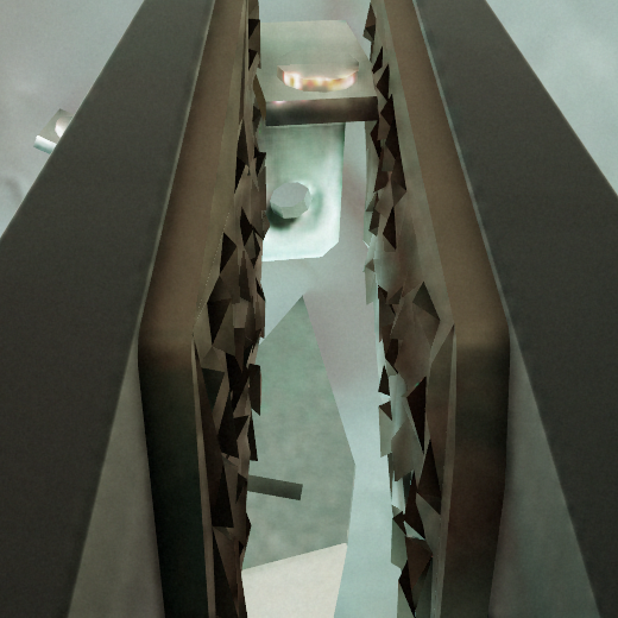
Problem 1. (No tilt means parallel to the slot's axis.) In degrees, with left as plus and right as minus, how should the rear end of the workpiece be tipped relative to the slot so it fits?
-5°
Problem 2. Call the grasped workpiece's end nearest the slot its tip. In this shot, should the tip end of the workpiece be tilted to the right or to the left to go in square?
It should be tilted to the left.
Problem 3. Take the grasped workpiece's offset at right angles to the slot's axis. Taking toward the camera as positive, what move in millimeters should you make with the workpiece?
-8.4 mm
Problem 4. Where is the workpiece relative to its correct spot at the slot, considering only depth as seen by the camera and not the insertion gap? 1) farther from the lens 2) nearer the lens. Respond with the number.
2
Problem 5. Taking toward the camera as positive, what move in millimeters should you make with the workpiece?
-8.4 mm
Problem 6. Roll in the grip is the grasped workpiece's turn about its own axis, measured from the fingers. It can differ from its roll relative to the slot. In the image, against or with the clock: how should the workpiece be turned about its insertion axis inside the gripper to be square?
with the clock
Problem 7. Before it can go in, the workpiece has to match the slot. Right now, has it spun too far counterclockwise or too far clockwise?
counterclockwise
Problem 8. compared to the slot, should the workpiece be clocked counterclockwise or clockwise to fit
clockwise
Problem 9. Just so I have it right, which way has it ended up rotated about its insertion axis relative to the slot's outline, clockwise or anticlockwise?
Anticlockwise
